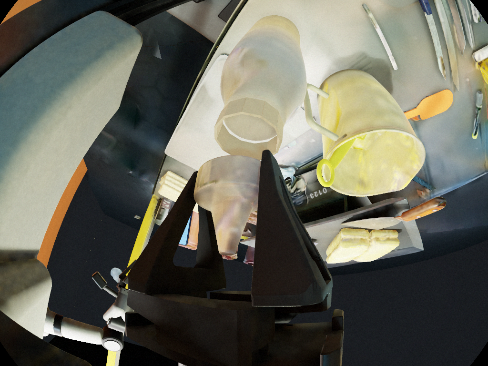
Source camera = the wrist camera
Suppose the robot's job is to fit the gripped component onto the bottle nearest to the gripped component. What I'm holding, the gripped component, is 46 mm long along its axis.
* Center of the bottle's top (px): [247, 139]
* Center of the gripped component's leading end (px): [234, 175]
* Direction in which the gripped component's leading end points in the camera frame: [0.01, -0.85, 0.52]
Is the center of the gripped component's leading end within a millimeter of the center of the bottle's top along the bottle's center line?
No
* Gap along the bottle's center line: 14.6 mm
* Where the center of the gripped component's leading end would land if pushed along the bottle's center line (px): [239, 157]
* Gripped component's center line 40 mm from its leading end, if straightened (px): [218, 241]
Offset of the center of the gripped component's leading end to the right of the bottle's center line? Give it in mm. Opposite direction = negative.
-1.8
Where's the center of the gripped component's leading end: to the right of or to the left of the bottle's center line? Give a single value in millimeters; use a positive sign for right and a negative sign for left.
-1.8
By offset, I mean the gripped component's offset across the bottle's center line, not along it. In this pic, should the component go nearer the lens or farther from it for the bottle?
Nearer
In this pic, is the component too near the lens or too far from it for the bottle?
Too far
